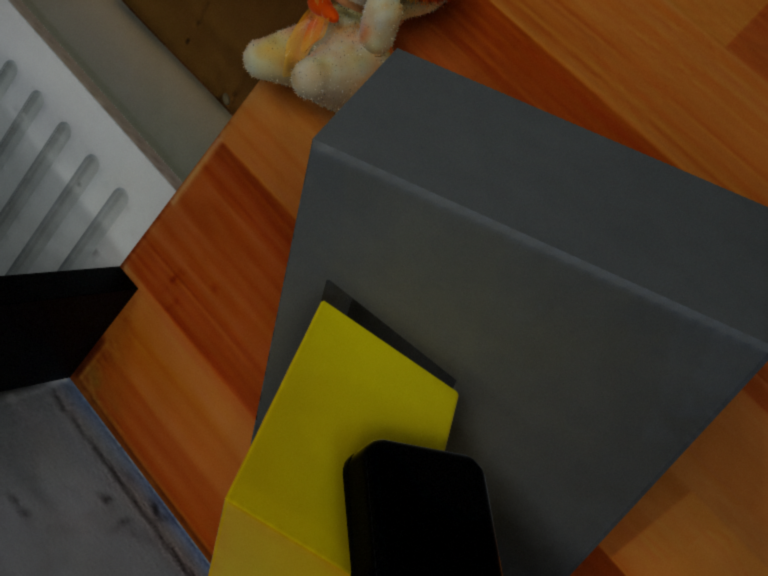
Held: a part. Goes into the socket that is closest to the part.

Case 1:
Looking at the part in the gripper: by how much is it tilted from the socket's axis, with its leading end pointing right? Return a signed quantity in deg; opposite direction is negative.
-7

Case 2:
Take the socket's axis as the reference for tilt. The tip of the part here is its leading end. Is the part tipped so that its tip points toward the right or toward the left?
Its tip points toward the left.

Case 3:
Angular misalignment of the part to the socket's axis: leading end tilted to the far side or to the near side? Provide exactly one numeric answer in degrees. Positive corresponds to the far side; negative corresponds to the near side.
3

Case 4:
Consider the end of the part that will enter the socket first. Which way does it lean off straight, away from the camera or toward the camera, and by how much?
Away from the camera, 3°

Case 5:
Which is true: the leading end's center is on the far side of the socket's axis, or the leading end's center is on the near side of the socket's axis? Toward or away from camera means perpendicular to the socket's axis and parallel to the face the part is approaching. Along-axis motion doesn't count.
Near side

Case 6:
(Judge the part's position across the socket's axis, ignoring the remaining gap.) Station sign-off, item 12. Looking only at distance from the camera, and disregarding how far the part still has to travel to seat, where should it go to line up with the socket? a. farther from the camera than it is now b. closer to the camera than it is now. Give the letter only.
a

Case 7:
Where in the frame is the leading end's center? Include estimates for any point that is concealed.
[365, 415]

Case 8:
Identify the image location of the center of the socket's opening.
[369, 397]

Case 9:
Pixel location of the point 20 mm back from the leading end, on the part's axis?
[333, 505]

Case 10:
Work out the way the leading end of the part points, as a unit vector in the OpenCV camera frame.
[0.25, -0.62, 0.75]

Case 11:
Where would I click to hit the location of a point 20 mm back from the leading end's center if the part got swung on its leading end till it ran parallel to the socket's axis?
[318, 502]

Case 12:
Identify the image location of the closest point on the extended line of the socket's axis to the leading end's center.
[357, 419]

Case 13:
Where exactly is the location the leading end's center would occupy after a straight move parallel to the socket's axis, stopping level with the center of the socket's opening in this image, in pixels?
[377, 393]
